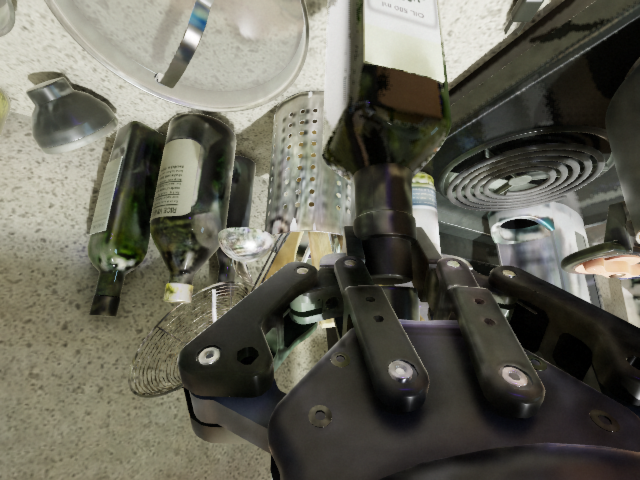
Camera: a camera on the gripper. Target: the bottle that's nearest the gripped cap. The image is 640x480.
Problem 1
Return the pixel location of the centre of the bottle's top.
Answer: [385, 280]

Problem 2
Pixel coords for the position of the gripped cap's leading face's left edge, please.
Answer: [354, 288]

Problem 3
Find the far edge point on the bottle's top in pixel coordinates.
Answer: [385, 285]

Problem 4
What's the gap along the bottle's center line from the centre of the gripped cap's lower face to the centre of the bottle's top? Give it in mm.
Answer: 3 mm

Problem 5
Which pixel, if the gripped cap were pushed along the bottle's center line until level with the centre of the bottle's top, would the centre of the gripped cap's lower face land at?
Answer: [385, 282]

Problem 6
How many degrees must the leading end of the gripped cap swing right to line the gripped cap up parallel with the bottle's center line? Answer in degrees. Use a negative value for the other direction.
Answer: -1

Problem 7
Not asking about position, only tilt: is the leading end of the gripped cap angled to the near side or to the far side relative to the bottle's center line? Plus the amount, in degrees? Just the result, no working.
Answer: Near side, 4°

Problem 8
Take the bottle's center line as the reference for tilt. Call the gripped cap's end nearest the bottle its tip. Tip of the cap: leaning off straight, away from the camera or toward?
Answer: Toward

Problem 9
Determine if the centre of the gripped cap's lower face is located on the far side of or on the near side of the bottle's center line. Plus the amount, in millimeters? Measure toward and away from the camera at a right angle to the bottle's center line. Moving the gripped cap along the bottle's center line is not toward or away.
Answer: Unclear from this view: somewhere between 0 mm and 11 mm to the far side. I'd look again from closer, or from another side.
